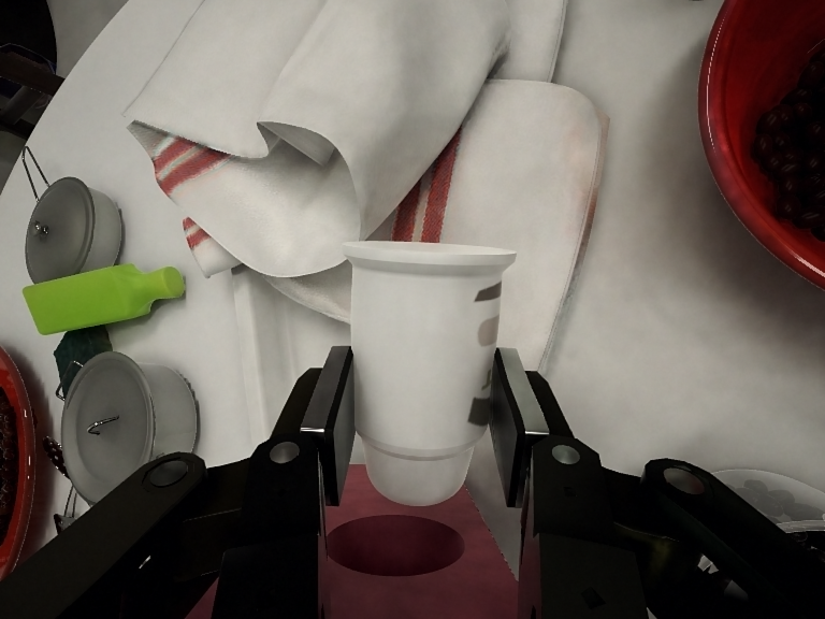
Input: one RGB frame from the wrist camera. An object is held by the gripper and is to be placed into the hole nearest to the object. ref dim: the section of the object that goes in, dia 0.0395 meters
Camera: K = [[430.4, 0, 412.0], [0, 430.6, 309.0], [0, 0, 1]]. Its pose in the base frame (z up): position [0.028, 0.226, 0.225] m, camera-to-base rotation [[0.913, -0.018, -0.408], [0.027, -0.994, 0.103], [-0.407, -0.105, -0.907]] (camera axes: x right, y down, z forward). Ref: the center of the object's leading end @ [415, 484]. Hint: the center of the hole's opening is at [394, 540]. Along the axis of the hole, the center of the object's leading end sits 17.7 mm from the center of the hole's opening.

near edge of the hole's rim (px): [392, 576]
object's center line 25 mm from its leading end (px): [419, 406]
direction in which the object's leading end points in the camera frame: [-0.05, 0.98, 0.20]
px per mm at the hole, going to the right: 3.3
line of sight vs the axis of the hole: 68 degrees
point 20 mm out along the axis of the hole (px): [396, 472]
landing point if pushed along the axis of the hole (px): [414, 546]
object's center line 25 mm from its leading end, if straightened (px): [417, 399]
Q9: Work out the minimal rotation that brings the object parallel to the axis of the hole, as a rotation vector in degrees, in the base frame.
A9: [-16, 0, 8]
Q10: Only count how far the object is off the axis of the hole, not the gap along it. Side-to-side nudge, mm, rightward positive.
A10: -5.8 mm
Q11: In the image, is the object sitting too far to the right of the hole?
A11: Yes
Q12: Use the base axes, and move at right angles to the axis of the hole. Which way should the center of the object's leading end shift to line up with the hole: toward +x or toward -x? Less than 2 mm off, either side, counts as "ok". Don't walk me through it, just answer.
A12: -x
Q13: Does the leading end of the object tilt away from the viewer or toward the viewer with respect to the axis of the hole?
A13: away
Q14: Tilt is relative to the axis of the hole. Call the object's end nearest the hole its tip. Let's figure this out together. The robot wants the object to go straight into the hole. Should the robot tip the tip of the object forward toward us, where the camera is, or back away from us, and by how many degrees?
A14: Forward toward us, 18 degrees.
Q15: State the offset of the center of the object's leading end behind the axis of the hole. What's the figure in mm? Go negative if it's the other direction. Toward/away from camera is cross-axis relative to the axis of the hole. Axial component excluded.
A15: -3.7
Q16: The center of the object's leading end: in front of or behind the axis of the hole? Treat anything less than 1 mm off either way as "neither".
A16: in front
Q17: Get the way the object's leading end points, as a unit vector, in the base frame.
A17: [-0.14, -0.95, -0.27]
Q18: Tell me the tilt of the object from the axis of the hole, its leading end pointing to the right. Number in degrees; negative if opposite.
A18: -1
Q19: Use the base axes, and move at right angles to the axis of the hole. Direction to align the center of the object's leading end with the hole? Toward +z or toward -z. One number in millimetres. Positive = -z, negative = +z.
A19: 1.0
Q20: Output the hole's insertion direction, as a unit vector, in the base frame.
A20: [0.00, -1.00, 0.00]
